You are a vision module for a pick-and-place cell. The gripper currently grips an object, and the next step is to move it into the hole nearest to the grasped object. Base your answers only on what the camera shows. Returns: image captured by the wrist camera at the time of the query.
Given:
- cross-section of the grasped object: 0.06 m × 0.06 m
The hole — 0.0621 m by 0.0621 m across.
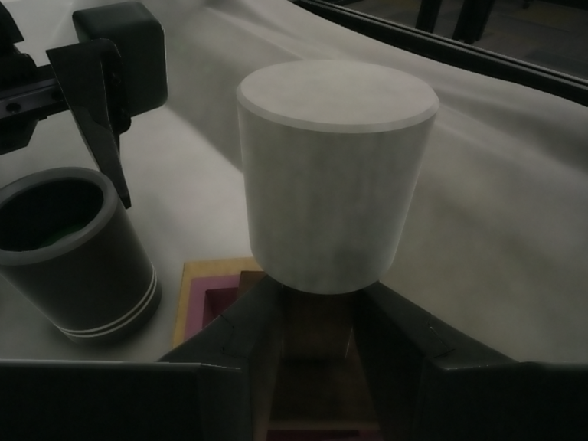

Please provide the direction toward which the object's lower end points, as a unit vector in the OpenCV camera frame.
[-0.02, 0.77, 0.64]
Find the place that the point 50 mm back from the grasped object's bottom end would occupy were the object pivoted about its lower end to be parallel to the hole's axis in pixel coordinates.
[321, 265]
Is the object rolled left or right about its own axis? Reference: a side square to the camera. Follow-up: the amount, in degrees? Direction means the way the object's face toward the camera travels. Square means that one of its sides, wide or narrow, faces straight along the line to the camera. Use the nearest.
Right, 8°
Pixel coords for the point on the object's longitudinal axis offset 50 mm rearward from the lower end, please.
[320, 249]
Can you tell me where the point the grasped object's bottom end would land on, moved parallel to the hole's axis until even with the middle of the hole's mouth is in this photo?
[310, 349]
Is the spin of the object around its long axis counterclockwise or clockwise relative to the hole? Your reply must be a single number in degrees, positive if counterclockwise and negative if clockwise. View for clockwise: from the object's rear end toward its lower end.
-6
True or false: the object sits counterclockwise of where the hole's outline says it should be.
False.
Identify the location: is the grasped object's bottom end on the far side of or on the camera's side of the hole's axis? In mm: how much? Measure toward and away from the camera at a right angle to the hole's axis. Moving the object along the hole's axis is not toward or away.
Far side, 1.6 mm
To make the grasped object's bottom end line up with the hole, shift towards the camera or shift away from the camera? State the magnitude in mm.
Towards, 1.6 mm
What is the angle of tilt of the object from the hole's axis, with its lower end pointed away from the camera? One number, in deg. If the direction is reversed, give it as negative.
-7
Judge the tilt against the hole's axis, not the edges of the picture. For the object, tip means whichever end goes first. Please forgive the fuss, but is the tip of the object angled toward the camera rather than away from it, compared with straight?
Yes
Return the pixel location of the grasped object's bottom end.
[311, 342]
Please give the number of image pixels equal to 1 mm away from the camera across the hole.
2.5
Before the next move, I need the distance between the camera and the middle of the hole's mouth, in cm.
14.2 cm
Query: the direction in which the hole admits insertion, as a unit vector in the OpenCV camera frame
[-0.01, 0.69, 0.72]
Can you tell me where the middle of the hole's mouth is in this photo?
[279, 351]
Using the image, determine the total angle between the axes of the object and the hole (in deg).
7°
